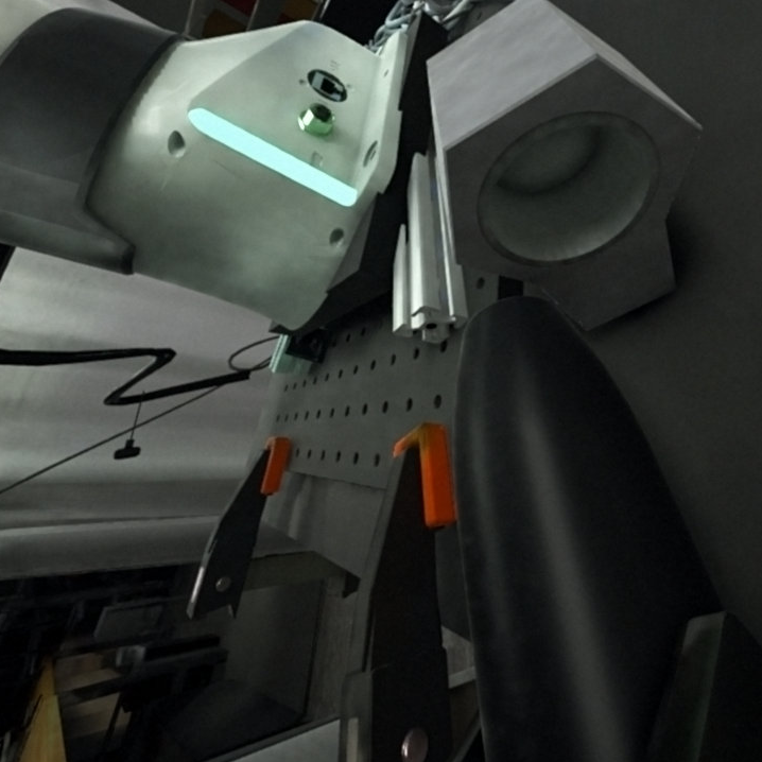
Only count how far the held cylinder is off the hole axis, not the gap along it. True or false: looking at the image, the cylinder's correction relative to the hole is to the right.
True
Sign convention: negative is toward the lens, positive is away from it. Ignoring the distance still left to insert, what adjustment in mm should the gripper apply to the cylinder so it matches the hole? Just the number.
-21.9
